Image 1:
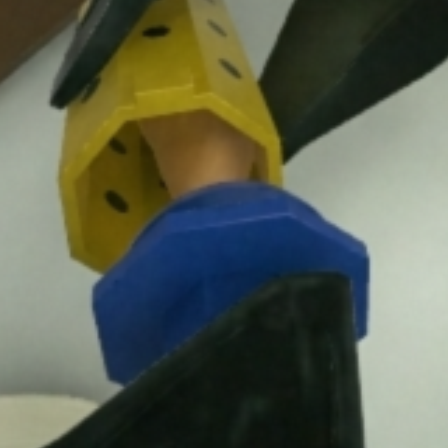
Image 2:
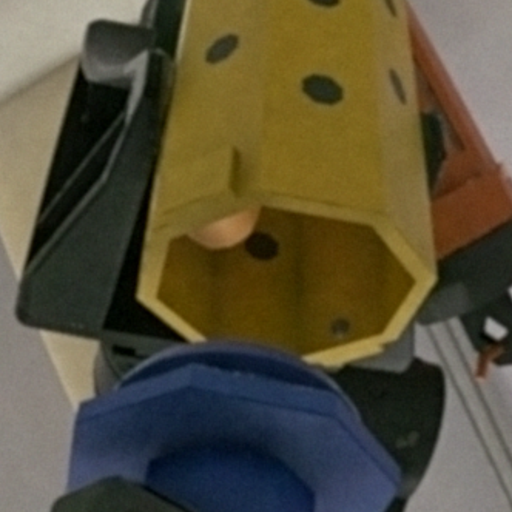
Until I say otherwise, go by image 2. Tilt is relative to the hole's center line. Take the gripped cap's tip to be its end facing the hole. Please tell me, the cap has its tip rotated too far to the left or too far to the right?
Too far to the right.
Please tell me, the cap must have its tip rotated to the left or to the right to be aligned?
To the left.
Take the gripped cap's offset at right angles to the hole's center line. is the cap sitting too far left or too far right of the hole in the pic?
too far left
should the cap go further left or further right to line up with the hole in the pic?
further right
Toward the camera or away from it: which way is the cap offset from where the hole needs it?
Away
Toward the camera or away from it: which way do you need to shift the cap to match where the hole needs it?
Toward
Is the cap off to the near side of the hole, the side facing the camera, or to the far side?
far
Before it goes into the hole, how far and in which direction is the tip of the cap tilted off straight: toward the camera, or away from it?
10.6° away from the camera
